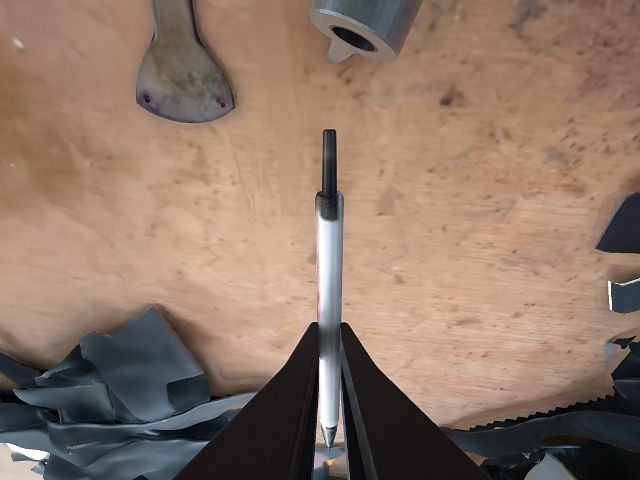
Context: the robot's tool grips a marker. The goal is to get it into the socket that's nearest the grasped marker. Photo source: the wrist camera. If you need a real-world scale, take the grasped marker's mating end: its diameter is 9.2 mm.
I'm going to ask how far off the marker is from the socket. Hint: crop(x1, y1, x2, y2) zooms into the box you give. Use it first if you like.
crop(170, 0, 440, 270)
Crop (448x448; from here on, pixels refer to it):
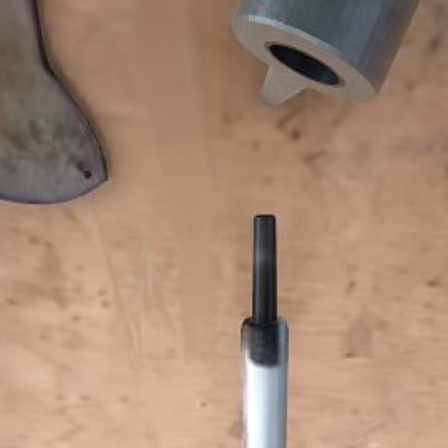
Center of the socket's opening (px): [304, 65]
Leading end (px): [264, 214]
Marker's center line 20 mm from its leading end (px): [264, 327]
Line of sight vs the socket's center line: 78°
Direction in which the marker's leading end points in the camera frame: [-0.01, -0.92, -0.39]
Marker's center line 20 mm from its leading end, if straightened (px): [224, 318]
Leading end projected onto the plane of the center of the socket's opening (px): [321, 68]
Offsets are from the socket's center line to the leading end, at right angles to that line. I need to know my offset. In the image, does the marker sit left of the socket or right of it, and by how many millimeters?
Right of it, 2.6 mm
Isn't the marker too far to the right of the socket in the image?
Yes
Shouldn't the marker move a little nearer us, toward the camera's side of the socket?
No
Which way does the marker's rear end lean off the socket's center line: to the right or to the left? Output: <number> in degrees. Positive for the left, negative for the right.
-23
